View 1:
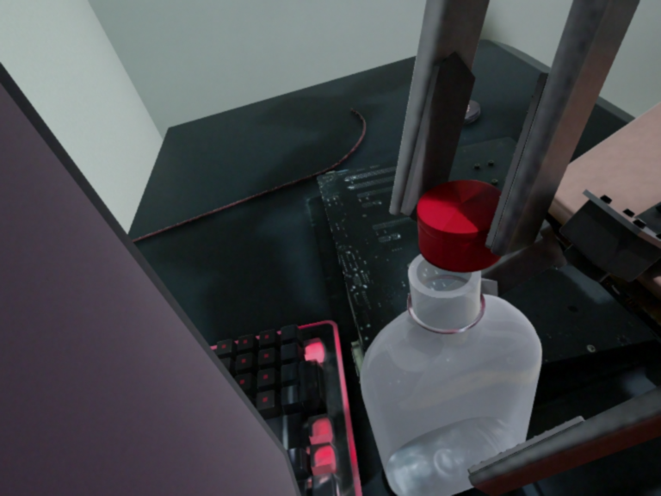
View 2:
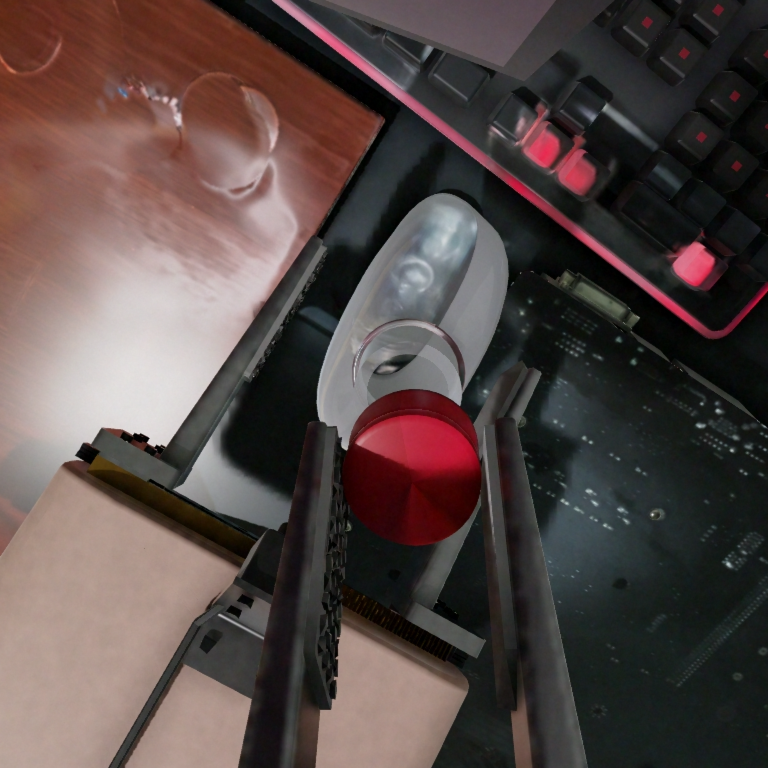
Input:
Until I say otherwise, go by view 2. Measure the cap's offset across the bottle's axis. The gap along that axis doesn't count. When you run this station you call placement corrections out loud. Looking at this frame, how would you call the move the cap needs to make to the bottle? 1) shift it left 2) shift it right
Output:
1
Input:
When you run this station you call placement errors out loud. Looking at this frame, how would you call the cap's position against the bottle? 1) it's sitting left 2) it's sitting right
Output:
2
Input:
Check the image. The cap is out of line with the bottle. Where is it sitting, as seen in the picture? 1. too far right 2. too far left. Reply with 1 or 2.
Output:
1
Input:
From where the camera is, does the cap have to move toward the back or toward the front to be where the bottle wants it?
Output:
front
